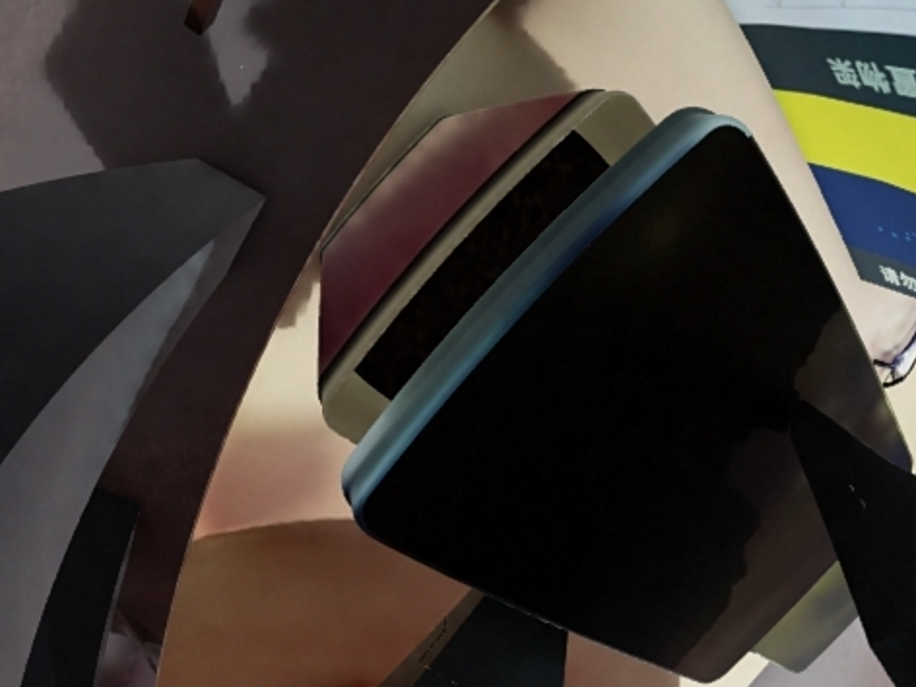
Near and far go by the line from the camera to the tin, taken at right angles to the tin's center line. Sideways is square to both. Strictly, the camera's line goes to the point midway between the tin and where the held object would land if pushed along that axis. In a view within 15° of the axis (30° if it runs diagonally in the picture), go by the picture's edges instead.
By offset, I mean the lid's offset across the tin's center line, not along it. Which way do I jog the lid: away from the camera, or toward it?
toward
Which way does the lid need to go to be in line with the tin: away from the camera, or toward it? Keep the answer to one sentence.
It needs to go toward the camera.
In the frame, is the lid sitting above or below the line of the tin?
Below
